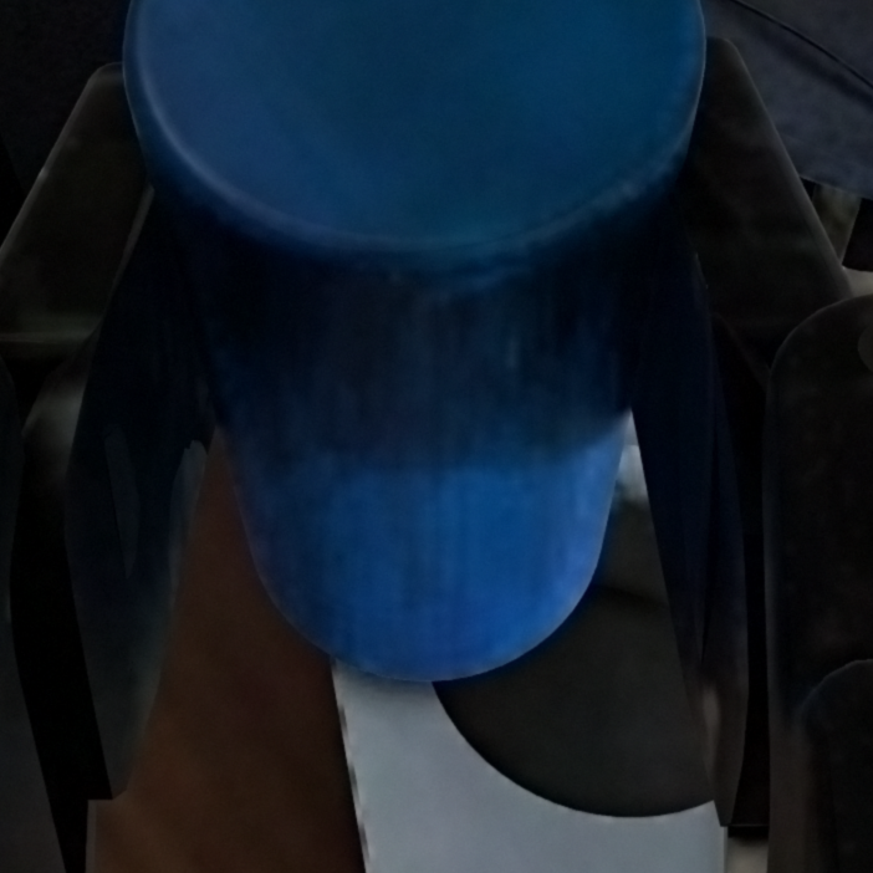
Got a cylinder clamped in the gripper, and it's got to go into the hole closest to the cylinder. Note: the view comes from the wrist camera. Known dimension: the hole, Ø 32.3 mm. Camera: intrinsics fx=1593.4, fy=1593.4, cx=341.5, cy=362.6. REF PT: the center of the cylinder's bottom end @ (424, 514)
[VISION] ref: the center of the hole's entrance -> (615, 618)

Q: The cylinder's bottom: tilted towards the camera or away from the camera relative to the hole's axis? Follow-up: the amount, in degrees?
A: 0°

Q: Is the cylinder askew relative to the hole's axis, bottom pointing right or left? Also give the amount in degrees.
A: 0°

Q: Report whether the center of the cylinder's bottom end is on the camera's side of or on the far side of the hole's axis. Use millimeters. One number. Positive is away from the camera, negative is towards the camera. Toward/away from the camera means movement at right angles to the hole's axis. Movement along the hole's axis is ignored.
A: 5

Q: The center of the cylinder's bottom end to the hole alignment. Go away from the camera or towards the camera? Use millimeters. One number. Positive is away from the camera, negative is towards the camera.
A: -5

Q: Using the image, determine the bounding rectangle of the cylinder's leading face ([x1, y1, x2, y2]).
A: [249, 361, 603, 684]

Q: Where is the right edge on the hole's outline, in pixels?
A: (817, 646)

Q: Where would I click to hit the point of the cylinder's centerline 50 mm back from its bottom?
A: (413, 140)

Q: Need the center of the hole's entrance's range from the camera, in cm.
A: 13.5 cm

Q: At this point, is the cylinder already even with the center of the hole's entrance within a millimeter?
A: No

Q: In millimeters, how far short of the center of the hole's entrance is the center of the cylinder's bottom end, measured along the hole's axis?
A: 5 mm

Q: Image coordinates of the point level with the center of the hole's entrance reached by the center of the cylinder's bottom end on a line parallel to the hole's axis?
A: (424, 538)

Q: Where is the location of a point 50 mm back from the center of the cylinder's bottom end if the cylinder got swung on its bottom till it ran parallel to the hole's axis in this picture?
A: (418, 145)
